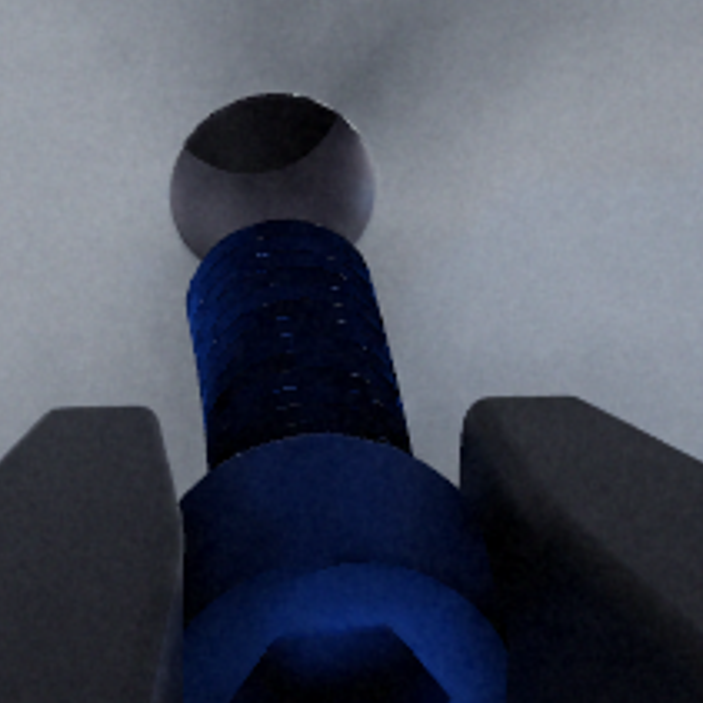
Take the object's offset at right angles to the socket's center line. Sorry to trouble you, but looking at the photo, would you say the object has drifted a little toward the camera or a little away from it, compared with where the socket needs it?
away
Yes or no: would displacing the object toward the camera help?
Yes
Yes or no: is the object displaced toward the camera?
No
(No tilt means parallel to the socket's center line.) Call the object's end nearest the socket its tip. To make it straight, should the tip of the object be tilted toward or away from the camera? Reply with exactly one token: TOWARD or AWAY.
AWAY
